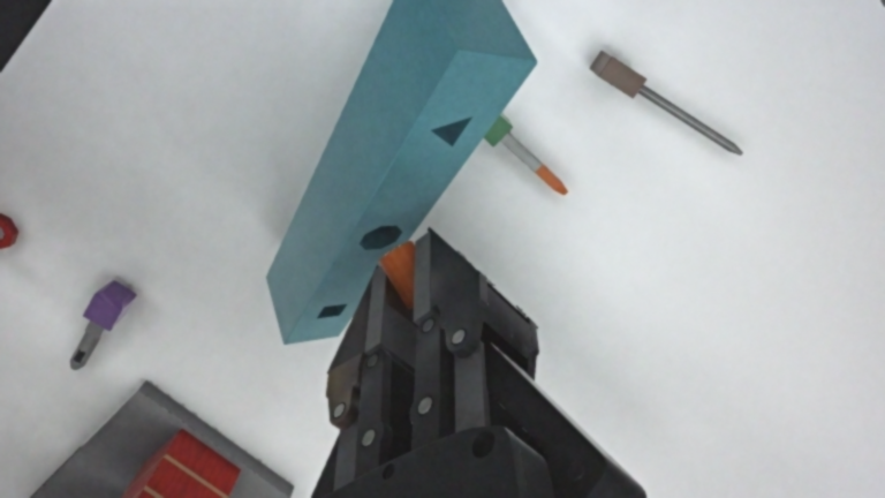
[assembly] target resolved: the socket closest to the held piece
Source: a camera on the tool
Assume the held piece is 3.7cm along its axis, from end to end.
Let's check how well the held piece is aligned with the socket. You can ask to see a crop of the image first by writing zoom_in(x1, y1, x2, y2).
zoom_in(300, 170, 430, 300)
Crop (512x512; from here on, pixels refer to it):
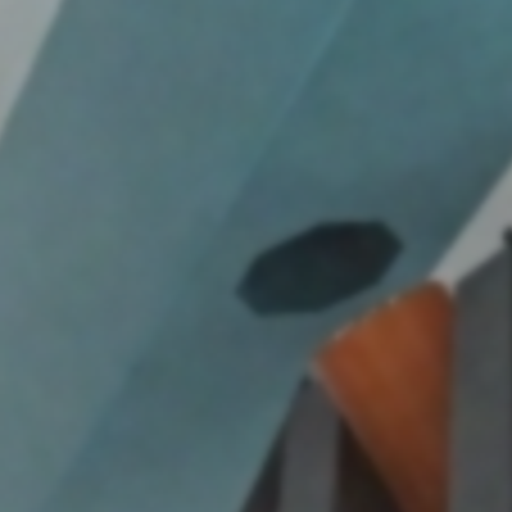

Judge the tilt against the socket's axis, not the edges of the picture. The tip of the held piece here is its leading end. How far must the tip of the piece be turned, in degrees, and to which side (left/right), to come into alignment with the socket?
12 degrees, right
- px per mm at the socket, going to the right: 11.8

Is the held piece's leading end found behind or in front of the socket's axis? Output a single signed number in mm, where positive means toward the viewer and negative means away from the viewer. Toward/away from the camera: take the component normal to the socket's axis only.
9.6
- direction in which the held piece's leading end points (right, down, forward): [-0.54, -0.84, 0.08]
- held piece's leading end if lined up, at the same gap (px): [360, 379]

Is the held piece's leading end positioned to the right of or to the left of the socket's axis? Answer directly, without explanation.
right

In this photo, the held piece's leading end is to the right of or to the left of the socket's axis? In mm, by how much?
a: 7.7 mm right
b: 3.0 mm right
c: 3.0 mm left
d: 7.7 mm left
b
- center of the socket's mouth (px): [319, 269]
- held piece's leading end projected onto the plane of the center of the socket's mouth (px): [334, 205]
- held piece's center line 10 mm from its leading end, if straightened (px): [417, 426]

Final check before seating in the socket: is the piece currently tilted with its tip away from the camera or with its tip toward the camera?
It is tilted with its tip 19° toward the camera.
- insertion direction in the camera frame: [-0.35, -0.84, 0.42]
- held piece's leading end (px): [376, 319]
